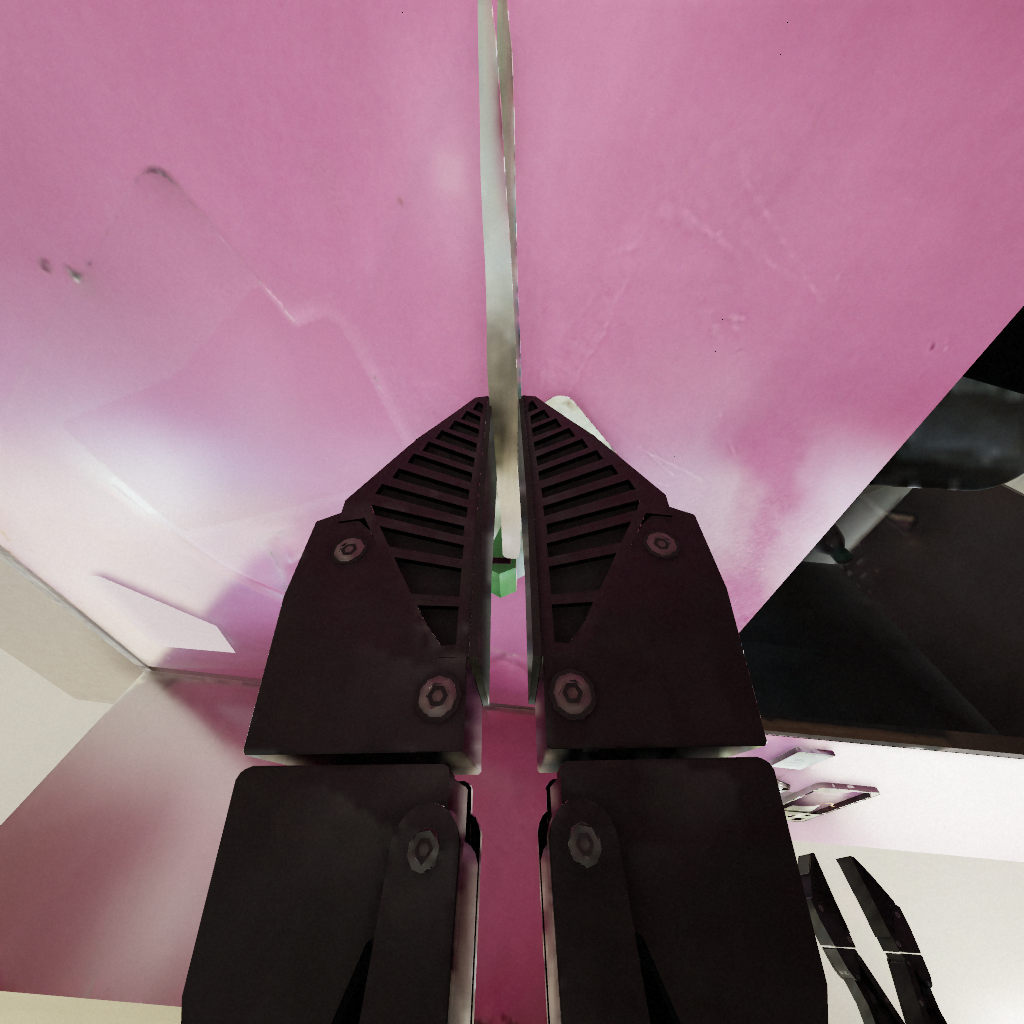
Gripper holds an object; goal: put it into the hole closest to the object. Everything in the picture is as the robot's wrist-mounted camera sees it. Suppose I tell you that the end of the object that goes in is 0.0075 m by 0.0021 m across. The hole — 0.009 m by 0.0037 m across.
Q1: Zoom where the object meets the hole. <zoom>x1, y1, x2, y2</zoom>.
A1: <zoom>450, 490, 590, 630</zoom>
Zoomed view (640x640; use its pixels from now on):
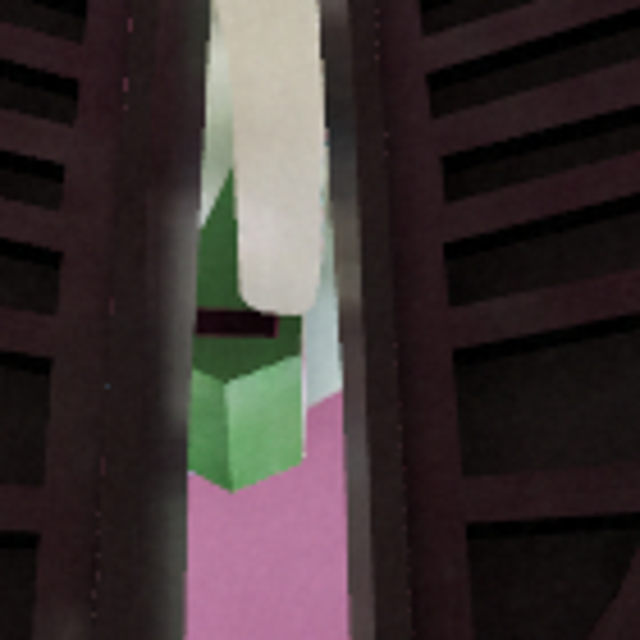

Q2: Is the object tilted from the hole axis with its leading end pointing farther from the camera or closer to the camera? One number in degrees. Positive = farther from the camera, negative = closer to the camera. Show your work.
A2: If it were straight, the object would be seen about 44° from end-on
It's seen about 29° from end-on
Its back end leans 44 - 29 = 15° closer to the camera, so its leading end points farther from the camera
=> +15

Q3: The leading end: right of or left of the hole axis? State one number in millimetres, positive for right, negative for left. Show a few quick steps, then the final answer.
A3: Leading end at (279, 304), hole at (232, 322)
Gap along the axis ≈ 9.6 mm
Pushed straight in, it lands at (281, 372)
Its miss has a component of 46.9 px right
Scale that way ≈ 9.87 px/mm
Offset = 46.9 / 9.87 = 4.8 mm
=> +4.8

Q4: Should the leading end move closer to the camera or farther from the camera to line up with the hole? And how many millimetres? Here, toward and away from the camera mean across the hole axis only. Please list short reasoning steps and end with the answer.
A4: Leading end at (279, 304), hole at (232, 322)
Gap along the axis ≈ 9.6 mm
Pushed straight in, it lands at (281, 372)
Its miss has a component of 51.9 px closer to the camera
Scale that way ≈ 7.31 px/mm
Offset = 51.9 / 7.31 = 7.1 mm
=> Farther, 7.1 mm
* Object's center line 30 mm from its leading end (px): (274, 120)
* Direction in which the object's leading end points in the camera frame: [0.01, 0.60, 0.80]
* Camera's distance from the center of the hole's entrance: 16.0 cm
